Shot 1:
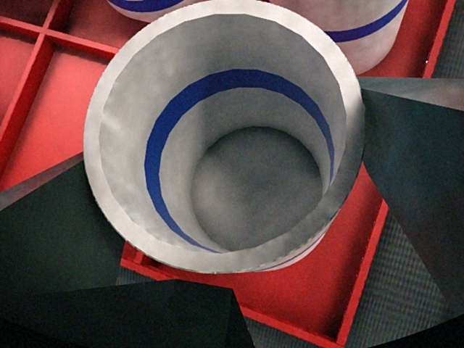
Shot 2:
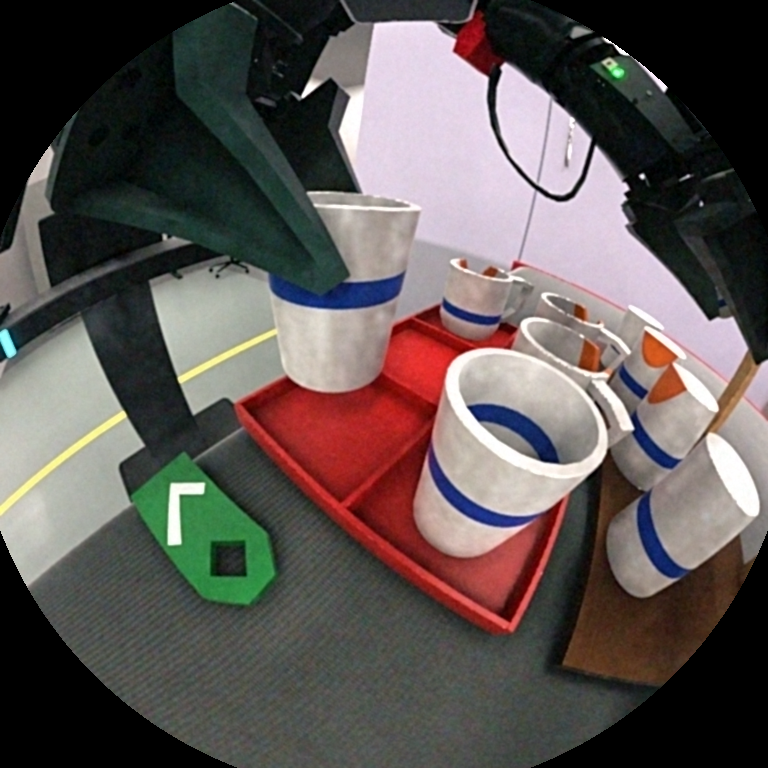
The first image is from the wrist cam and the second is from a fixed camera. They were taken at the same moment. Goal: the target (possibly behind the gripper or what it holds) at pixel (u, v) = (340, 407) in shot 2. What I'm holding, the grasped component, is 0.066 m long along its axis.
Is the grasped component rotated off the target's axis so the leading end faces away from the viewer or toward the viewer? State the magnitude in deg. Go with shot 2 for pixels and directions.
3.4 deg away
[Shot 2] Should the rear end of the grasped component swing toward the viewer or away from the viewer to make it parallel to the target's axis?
Away
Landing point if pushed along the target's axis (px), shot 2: [333, 407]
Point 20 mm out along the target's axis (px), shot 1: [258, 192]
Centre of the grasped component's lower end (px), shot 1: [260, 197]
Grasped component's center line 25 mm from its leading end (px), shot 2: [334, 305]
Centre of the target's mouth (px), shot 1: [267, 201]
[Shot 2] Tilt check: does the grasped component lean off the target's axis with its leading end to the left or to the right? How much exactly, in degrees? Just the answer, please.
0.7 deg left
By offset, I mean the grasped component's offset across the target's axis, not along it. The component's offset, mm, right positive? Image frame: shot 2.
-4.0 mm
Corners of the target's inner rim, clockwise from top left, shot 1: [209, 79], [404, 133], [335, 343], [139, 264]
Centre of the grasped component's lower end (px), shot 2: [332, 357]
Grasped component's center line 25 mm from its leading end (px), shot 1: [248, 178]
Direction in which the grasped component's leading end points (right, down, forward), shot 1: [0.17, 0.24, 0.96]
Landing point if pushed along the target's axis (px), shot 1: [273, 210]
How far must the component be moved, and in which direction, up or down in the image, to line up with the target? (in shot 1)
3.3 mm up
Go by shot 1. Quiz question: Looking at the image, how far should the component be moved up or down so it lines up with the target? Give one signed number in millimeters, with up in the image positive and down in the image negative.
+3.3 mm
